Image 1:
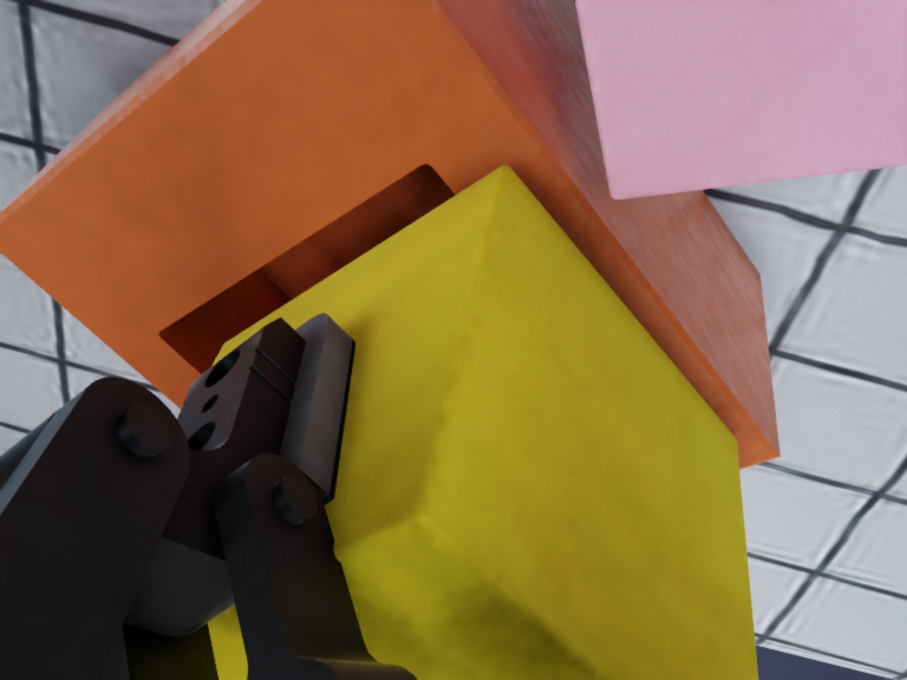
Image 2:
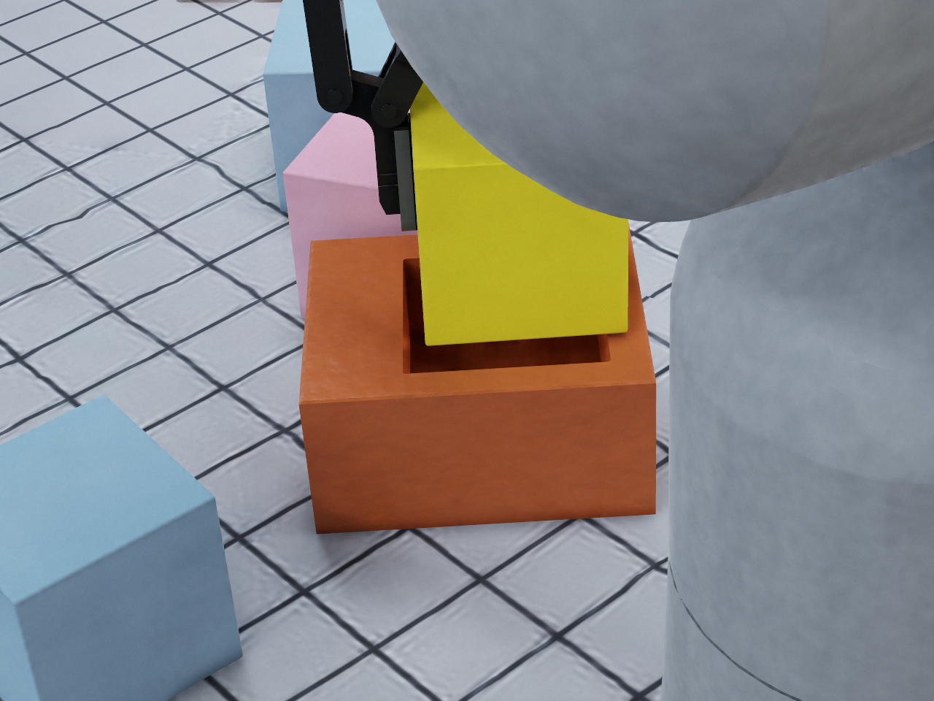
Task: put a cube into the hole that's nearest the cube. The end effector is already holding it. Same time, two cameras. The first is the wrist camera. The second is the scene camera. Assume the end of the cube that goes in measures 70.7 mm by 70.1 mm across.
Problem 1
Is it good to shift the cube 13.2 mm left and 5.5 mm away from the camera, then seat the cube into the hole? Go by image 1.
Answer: Yes. It's already straight, so go ahead.
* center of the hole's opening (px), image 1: (404, 387)
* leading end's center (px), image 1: (475, 389)
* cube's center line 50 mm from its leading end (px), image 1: (425, 616)
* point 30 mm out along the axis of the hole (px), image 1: (365, 505)
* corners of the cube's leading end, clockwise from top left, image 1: (222, 342), (507, 159), (738, 438), (453, 548)
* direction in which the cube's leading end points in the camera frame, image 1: [0.17, -0.64, 0.75]
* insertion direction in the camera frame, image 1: [0.18, -0.64, 0.75]
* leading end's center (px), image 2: (519, 284)
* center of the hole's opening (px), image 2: (502, 308)
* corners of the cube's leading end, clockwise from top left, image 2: (419, 239), (606, 226), (628, 333), (425, 347)
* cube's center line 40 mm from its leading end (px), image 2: (516, 189)
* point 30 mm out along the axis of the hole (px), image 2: (498, 237)
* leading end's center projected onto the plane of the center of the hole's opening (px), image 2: (519, 286)
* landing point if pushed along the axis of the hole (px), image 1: (476, 386)
